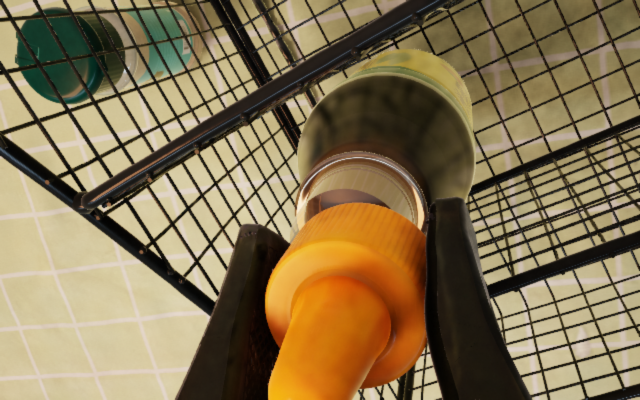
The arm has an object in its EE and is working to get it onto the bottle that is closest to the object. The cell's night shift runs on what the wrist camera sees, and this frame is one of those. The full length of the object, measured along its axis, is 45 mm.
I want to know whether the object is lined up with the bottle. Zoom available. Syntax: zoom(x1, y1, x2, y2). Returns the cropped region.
zoom(260, 60, 600, 400)
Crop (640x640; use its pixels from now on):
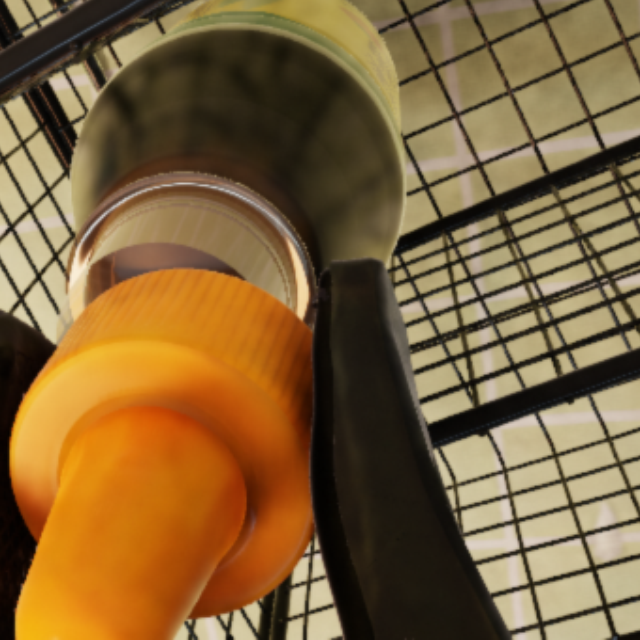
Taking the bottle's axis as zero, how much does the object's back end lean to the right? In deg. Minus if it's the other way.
-3
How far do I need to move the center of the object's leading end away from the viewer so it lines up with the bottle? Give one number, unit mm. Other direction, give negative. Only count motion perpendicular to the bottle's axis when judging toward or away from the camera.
-2.0
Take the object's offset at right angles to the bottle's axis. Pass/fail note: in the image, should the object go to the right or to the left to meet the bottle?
To the left
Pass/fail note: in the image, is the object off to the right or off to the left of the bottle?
Off to the right
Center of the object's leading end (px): (195, 404)
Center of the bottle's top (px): (184, 304)
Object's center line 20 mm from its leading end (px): (151, 496)
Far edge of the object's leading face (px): (149, 518)
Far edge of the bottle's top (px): (150, 392)
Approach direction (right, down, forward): [0.22, -0.32, 0.92]
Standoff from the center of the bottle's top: 19.9 mm
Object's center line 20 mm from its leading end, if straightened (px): (162, 500)
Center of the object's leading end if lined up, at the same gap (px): (154, 370)
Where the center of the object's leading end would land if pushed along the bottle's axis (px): (218, 334)
